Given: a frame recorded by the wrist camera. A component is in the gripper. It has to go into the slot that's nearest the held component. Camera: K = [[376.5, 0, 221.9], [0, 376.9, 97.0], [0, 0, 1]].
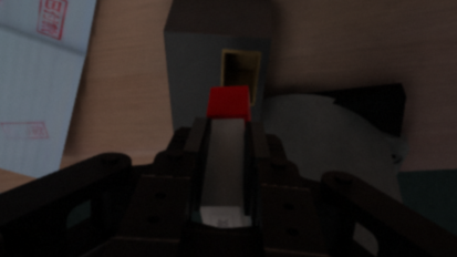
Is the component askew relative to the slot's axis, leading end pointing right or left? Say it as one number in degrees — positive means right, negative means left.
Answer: 0
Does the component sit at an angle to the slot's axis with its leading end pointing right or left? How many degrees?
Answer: 0°
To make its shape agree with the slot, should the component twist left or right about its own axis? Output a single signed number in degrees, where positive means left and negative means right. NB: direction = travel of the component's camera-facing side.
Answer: -8
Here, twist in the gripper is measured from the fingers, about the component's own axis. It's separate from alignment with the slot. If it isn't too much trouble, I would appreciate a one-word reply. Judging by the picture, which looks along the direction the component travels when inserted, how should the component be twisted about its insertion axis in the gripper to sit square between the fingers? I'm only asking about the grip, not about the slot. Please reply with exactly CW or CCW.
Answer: CW
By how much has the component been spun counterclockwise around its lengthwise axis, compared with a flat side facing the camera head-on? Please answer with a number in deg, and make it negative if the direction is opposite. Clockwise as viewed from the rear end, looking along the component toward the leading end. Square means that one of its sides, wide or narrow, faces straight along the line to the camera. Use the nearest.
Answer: +8
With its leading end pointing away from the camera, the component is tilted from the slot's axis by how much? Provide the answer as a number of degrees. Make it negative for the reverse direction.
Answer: +6
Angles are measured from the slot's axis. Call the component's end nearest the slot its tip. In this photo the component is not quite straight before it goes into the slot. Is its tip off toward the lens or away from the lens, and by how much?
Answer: Away from the lens, 6°
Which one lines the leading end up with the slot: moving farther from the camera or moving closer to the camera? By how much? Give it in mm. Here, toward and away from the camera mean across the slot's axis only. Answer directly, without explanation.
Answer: Farther, 10 mm
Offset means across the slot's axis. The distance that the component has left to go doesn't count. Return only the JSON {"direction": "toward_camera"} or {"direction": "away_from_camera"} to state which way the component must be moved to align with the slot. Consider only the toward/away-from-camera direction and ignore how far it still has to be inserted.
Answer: {"direction": "away_from_camera"}
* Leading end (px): (232, 115)
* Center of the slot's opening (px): (239, 79)
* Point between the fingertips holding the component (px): (226, 147)
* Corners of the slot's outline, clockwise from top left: (224, 52), (258, 55), (252, 103), (222, 100)
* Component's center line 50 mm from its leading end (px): (227, 198)
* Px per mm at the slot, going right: 1.7
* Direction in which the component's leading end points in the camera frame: [0.07, -0.63, 0.78]
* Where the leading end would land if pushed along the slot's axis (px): (236, 65)
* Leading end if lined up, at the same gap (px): (236, 129)
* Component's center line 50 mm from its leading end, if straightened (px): (225, 205)
